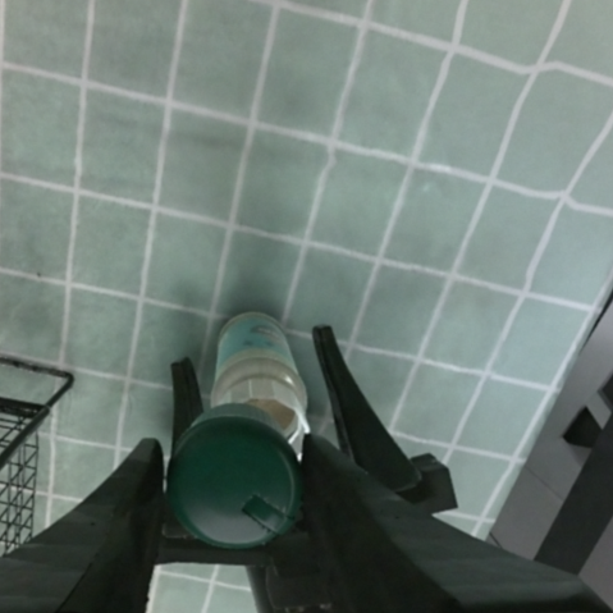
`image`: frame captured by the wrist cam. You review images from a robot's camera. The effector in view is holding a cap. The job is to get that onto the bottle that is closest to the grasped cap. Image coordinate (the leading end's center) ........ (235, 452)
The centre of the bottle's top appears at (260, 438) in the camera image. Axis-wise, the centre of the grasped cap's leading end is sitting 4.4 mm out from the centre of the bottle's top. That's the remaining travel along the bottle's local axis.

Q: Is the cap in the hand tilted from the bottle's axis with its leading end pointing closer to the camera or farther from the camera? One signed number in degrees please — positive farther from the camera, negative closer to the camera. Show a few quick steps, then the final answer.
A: Leading end at (235, 452)
20 mm back along its center line: (235, 483)
If it were straight, that would be at (235, 495)
The difference has a component of 11.1 px closer to the camera
At about 3.1 px/mm, that's 11.1 / 3.1 = 3.6 mm
Its rear end leans asin(3.6 / 20) = 10° that way, so its leading end points farther from the camera
Final answer: +10

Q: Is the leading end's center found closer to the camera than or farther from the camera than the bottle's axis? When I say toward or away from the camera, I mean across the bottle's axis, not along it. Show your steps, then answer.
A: Leading end at (235, 452), bottle at (260, 438)
Gap along the axis ≈ 4.4 mm
Pushed straight on, it lands at (235, 445)
Its miss has a component of 5.7 px farther from the camera
Scale that way ≈ 2.67 px/mm
Offset = 5.7 / 2.67 = 2.1 mm
Final answer: Farther
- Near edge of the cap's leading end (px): (233, 402)
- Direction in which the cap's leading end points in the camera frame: [0.03, -0.15, 0.99]
